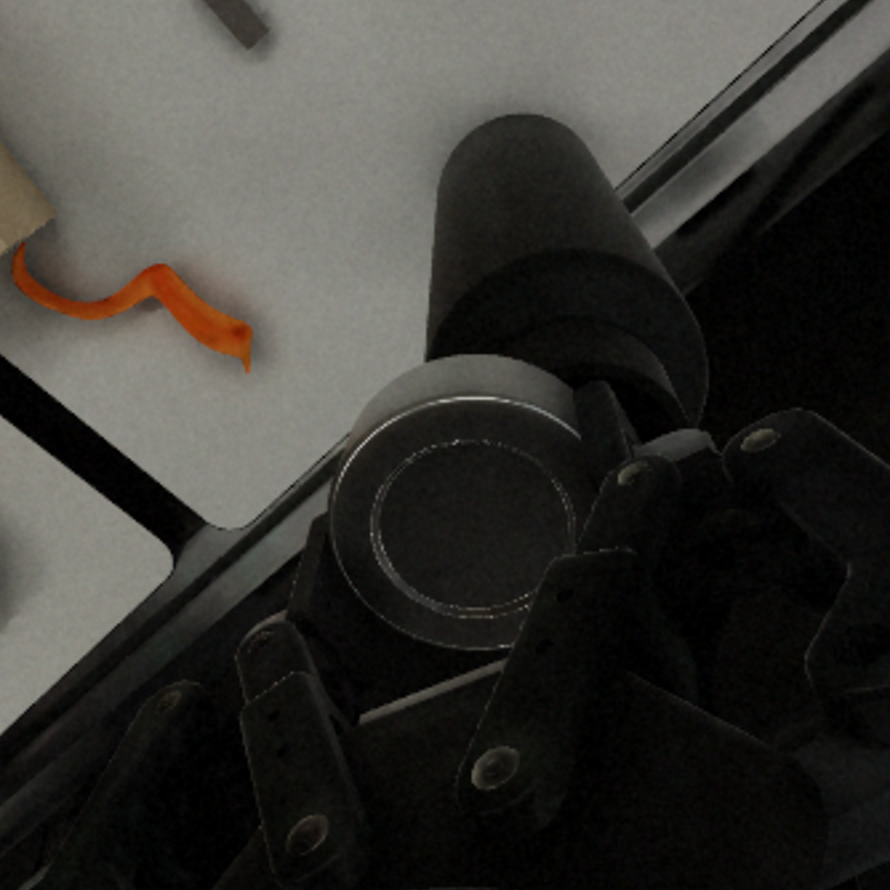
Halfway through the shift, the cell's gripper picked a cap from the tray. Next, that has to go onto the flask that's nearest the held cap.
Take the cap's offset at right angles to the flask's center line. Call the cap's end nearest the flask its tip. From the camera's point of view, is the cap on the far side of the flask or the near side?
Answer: The near side
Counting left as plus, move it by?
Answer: -22.7 mm
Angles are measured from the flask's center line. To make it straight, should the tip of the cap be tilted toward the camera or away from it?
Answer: The tip should be tilted 2.4° toward the camera.
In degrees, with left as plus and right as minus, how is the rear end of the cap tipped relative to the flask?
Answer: +2.7°
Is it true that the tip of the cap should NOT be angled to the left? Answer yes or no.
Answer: no
